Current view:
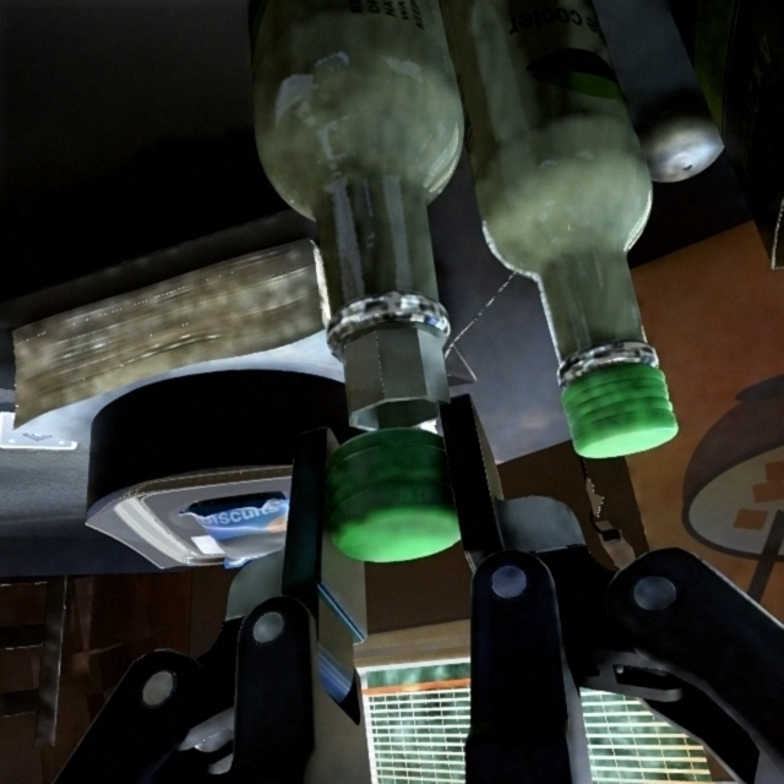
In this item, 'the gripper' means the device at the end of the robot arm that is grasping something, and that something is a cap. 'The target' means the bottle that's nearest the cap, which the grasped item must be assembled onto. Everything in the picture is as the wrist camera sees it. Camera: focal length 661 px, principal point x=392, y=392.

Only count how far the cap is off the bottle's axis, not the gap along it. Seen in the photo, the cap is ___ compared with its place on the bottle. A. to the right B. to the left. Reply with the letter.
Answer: B
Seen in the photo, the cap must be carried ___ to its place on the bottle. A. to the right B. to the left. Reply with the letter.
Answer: A
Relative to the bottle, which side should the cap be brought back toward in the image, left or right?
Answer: Right
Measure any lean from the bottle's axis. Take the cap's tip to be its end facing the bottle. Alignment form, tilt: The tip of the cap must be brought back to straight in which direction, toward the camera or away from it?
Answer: The tip must be brought back 12° toward the camera.
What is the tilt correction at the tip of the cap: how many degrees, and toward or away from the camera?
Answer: 12° toward the camera
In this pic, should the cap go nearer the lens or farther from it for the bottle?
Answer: Nearer
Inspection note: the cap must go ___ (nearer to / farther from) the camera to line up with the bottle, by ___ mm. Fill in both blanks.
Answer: Nearer to, 3 mm
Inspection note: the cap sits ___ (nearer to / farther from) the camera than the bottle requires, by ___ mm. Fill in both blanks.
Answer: Farther from, 3 mm
